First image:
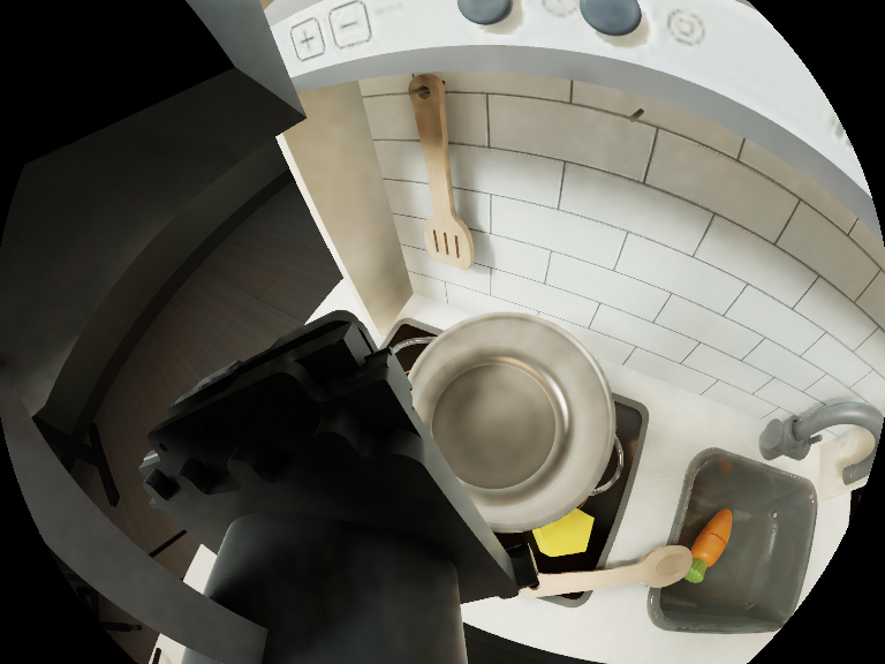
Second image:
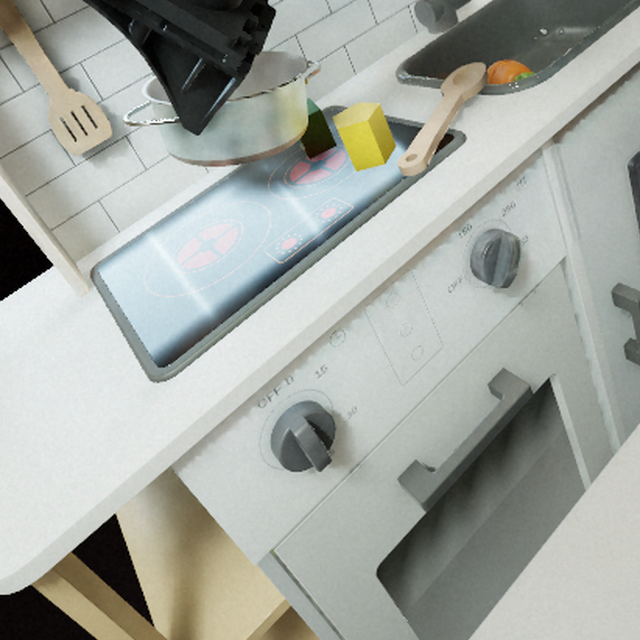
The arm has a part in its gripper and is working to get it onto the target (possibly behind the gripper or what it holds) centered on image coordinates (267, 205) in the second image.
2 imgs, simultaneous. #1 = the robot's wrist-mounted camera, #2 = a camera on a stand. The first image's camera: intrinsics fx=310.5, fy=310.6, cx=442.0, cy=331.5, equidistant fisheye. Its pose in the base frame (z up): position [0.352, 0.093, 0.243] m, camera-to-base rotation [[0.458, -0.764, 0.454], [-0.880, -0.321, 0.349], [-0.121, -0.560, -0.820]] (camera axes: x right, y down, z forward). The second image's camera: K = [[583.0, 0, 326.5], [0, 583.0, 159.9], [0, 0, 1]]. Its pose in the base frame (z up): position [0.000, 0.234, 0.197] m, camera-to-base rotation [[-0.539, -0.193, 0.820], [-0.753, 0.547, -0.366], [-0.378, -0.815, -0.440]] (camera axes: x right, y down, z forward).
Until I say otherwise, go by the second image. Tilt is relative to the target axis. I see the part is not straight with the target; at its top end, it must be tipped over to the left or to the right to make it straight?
It must be tipped to the left.

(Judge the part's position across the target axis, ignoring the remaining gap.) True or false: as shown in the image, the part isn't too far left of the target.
True

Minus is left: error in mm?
5.1 mm

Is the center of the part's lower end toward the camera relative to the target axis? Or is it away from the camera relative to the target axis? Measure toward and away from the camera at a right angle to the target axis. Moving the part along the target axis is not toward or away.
Away

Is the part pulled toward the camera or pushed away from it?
pushed
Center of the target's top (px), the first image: [480, 451]
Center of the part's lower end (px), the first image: [496, 426]
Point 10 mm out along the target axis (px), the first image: [480, 448]
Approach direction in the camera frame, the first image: [0.12, 0.56, 0.82]
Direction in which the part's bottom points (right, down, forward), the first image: [-0.04, 0.37, 0.93]
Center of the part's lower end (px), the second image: [239, 139]
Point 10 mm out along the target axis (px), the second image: [262, 195]
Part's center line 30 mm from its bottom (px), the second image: [231, 102]
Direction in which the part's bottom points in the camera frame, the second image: [0.12, 0.89, 0.43]
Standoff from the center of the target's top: 57.1 mm
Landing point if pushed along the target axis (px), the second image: [269, 196]
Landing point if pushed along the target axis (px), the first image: [493, 445]
